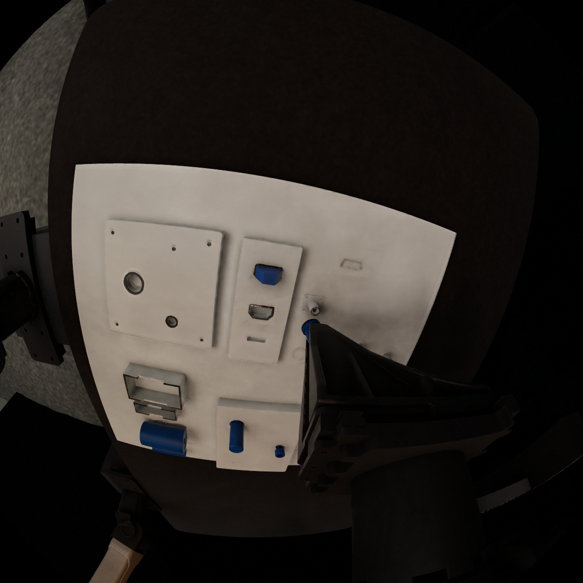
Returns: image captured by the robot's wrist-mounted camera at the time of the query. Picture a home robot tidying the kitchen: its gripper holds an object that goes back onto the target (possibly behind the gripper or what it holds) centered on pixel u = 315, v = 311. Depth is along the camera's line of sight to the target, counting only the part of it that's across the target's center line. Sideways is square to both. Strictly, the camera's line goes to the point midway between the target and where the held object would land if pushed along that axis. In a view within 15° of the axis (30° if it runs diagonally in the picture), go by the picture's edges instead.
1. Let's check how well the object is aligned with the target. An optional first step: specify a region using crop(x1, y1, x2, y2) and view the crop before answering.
crop(260, 270, 360, 370)
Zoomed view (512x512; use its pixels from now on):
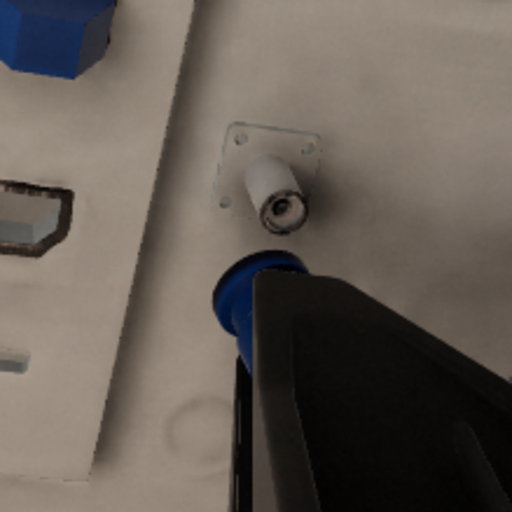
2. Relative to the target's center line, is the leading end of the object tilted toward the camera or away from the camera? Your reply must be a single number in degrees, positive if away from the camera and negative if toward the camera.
-15
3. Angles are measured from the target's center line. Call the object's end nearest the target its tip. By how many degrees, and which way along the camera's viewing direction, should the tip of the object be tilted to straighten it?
15° away from the camera
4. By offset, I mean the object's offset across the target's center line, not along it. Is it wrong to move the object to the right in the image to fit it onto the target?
No
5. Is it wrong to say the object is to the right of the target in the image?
Yes
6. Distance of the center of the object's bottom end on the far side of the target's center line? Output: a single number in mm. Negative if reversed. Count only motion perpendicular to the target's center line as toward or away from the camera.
-9.9
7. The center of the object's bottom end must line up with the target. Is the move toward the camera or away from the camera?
Away
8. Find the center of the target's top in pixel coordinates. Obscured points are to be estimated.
x=284, y=213
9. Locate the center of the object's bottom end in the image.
x=259, y=287
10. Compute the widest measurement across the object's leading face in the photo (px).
102 px
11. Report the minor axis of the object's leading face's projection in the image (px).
69 px
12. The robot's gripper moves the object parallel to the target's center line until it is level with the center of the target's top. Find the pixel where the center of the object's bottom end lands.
x=219, y=184
